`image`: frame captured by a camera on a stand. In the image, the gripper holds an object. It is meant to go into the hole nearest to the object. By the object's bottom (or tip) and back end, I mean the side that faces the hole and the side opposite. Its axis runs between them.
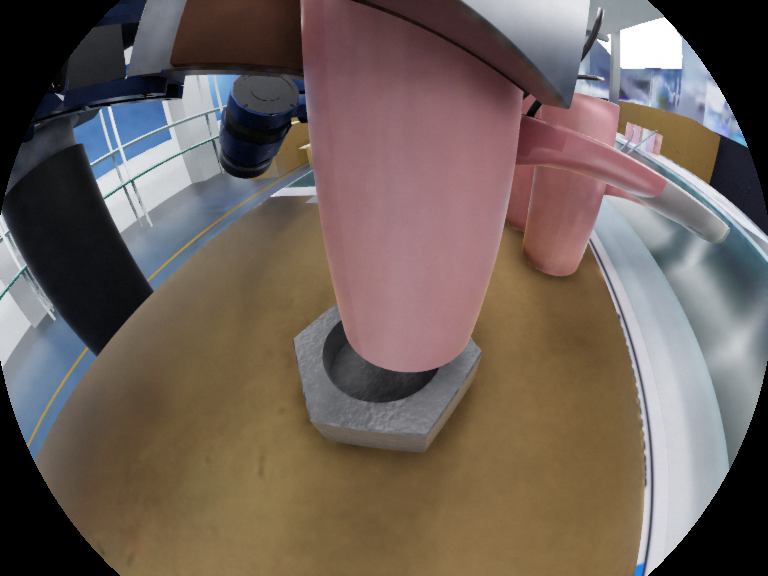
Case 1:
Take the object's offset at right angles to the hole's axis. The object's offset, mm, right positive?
8.5 mm

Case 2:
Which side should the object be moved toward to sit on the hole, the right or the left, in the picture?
left

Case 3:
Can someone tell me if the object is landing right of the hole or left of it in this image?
It's landing right of it.

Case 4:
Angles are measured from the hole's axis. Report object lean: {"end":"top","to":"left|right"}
{"end":"top","to":"right"}

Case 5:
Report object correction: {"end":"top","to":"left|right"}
{"end":"top","to":"left"}

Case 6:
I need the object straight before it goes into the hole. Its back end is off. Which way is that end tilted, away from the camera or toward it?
Away from the camera.

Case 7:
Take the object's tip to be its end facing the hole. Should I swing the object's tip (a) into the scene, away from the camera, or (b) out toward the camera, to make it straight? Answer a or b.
a
